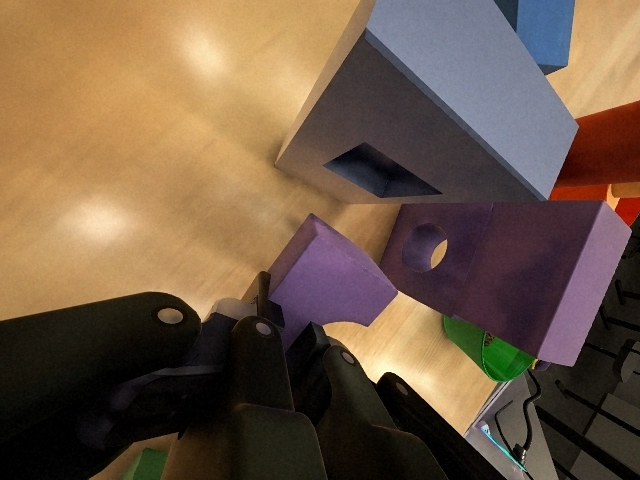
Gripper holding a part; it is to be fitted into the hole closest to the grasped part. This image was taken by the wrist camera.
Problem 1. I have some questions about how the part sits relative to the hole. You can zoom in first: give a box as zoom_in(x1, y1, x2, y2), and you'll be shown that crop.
zoom_in(230, 110, 580, 460)
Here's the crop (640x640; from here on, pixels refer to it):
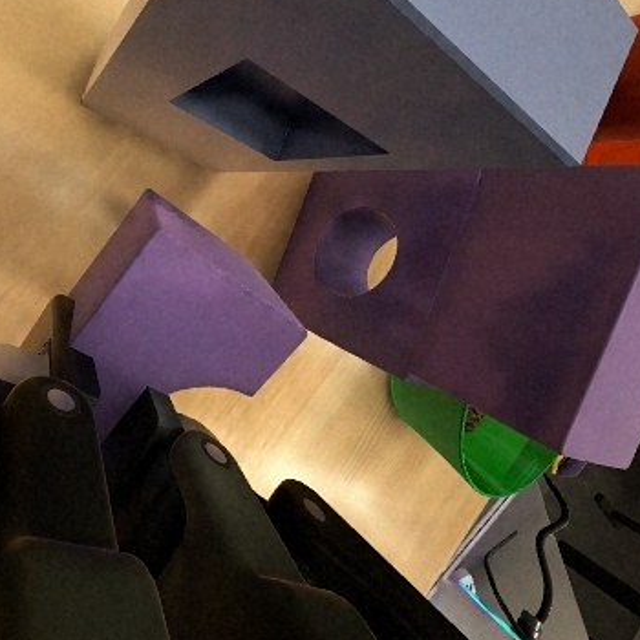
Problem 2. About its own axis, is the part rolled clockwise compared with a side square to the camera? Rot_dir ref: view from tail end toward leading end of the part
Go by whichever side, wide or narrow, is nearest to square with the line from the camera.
yes
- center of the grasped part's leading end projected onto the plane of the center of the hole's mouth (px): [269, 120]
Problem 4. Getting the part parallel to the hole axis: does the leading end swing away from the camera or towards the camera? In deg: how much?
away, 7.9°
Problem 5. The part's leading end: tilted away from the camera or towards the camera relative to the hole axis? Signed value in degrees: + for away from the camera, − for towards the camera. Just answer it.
-7.9
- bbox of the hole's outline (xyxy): [167, 57, 391, 161]
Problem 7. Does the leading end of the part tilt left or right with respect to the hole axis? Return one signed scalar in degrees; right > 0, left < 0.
16.6
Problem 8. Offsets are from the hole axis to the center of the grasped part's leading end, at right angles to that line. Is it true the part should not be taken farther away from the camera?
No
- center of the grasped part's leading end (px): [217, 247]
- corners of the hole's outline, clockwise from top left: [167, 101], [247, 57], [391, 154], [274, 161]
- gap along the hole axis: 31.4 mm
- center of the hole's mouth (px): [265, 124]
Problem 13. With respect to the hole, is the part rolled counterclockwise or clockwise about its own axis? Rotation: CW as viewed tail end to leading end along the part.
counterclockwise
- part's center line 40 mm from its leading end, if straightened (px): [153, 406]
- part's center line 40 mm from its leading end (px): [118, 370]
